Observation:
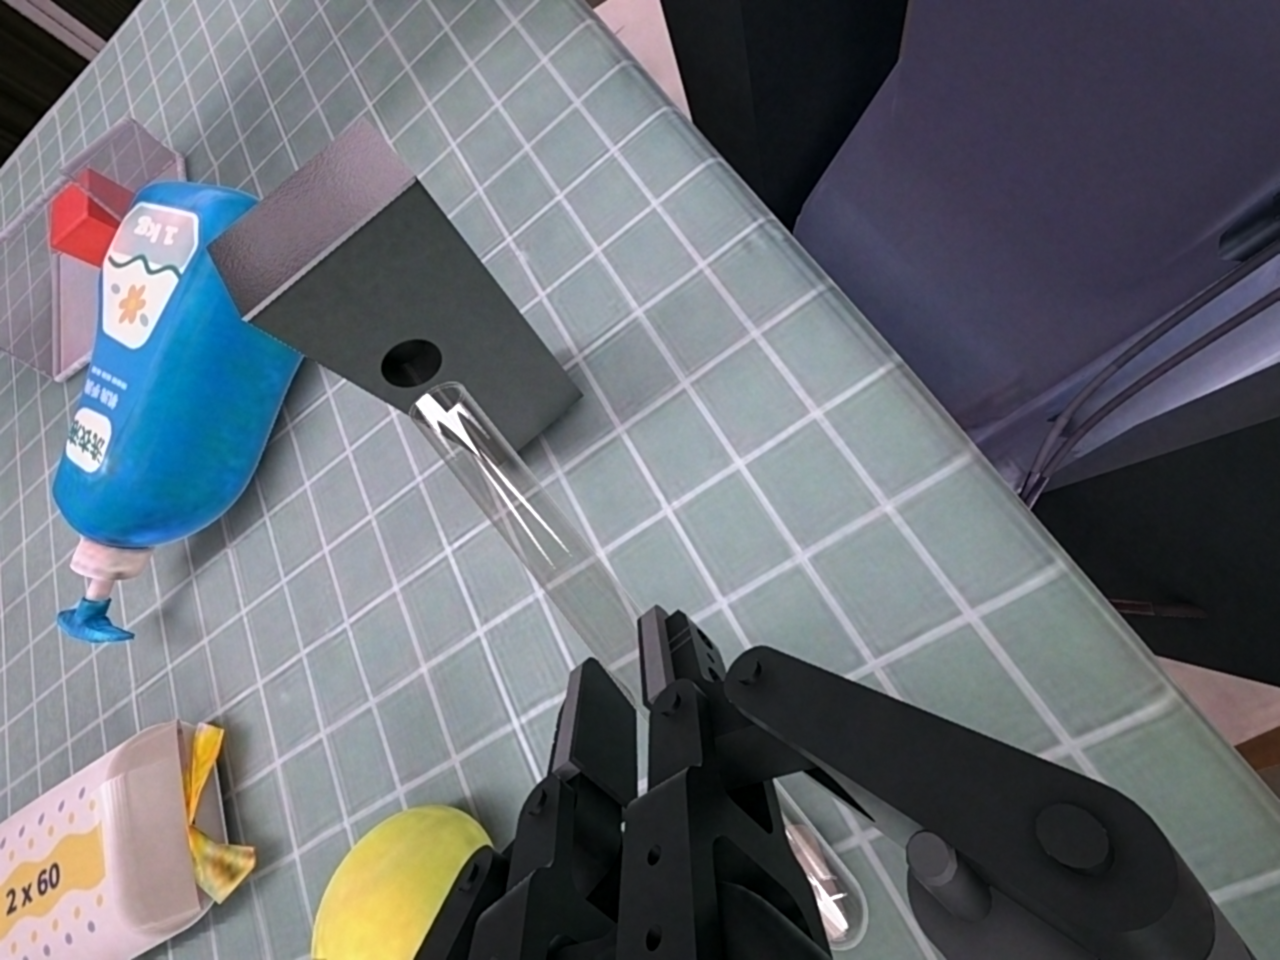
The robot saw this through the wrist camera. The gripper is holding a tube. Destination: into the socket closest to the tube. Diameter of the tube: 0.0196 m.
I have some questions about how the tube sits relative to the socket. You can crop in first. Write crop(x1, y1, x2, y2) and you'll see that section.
crop(330, 320, 640, 630)
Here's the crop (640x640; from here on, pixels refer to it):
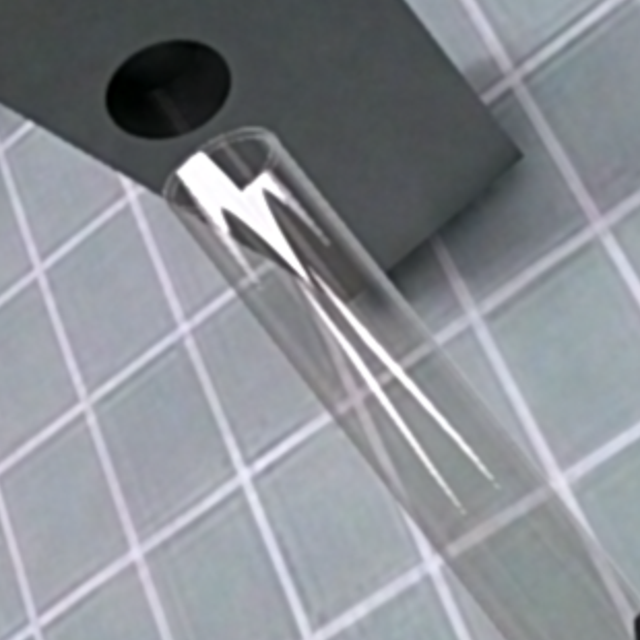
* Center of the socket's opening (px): (170, 91)
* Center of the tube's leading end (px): (221, 170)
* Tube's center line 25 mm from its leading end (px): (317, 292)
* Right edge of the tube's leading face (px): (275, 135)
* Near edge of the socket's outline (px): (141, 48)
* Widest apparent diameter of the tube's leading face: 130 px
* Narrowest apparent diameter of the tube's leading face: 60 px
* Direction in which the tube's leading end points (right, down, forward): [-0.63, -0.77, 0.10]
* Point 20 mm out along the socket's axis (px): (224, 171)
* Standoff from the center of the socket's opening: 22 mm
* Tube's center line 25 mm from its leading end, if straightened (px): (297, 283)
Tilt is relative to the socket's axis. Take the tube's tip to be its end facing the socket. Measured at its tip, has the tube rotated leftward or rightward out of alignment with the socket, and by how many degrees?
Leftward, 4°
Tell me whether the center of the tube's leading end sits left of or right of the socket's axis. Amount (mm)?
0 mm
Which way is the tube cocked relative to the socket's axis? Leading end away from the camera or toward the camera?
Toward
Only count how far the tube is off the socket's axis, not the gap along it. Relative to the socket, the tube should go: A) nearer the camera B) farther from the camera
B
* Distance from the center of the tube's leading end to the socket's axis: 3 mm
